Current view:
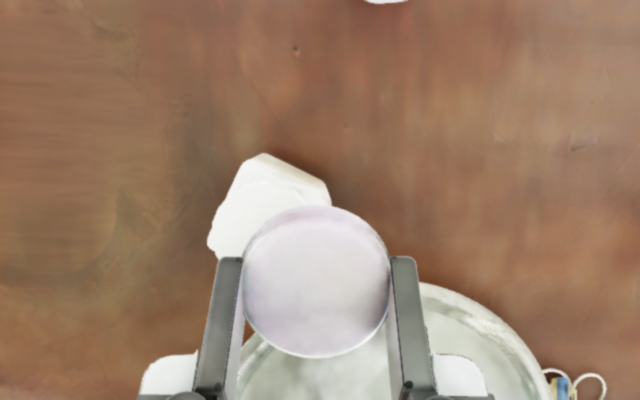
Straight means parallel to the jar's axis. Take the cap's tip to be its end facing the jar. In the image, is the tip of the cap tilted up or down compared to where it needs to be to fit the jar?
up
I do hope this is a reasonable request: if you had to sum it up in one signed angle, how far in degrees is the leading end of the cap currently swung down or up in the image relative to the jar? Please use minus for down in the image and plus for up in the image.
+8.4°
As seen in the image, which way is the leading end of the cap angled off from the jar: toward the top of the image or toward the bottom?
top
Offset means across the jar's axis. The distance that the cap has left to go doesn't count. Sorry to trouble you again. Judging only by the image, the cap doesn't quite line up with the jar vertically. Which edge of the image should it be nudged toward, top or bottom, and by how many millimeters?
Top, 4.0 mm
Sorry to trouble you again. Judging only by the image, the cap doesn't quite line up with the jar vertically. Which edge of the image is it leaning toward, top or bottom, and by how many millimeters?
Bottom, 4.0 mm
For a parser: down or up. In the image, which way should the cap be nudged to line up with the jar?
up
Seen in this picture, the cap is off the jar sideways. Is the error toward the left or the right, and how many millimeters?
Toward the right, 19.1 mm
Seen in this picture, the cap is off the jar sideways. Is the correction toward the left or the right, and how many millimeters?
Toward the left, 19.1 mm
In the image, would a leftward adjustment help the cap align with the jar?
Yes
